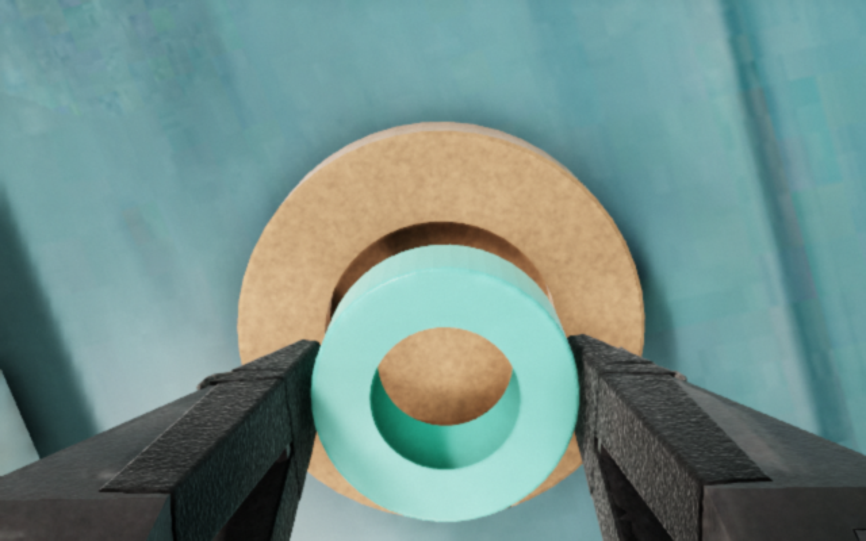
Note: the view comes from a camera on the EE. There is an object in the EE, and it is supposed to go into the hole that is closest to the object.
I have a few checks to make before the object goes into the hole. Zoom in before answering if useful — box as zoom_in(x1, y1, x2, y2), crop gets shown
zoom_in(160, 61, 640, 541)
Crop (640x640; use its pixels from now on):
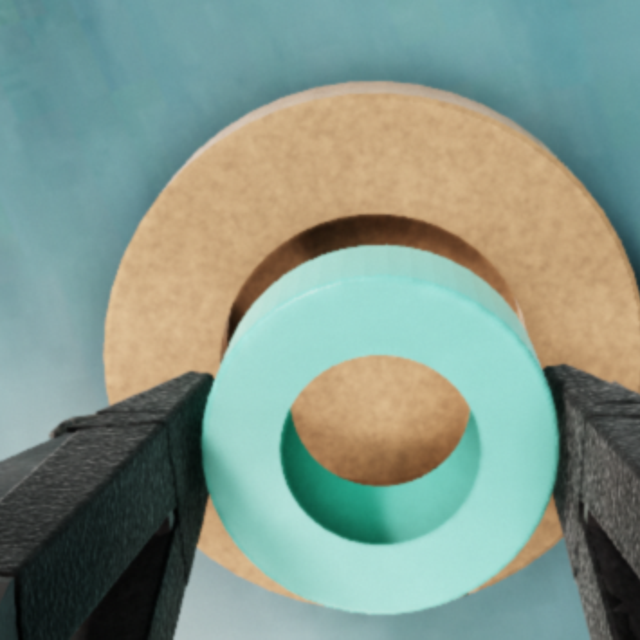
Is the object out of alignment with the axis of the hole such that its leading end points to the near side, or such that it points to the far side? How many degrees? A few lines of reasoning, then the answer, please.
If it were straight, the object would be seen about 20° from end-on
It's seen about 18° from end-on
Its back end leans 20 - 18 = 2° to the near side, so its leading end points to the far side
Final answer: 2° to the far side
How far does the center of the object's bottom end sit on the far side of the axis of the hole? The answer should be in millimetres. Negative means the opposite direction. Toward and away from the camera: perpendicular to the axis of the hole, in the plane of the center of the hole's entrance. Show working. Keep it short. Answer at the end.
Leading end at [380, 401], hole at [375, 365]
Gap along the axis ≈ 22.5 mm
Pushed straight in, it lands at [378, 351]
Its miss has a component of 14.5 px to the near side
Scale that way ≈ 6.38 px/mm
Offset = 14.5 / 6.38 = 2.3 mm
Final answer: -2.3
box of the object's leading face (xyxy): [219, 243, 541, 551]
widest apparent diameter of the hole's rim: 310 px
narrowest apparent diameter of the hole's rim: 294 px
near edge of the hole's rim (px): [368, 213]
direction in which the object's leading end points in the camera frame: [0.01, -0.22, 0.97]
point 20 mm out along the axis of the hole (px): [377, 411]
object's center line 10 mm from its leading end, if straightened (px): [381, 428]
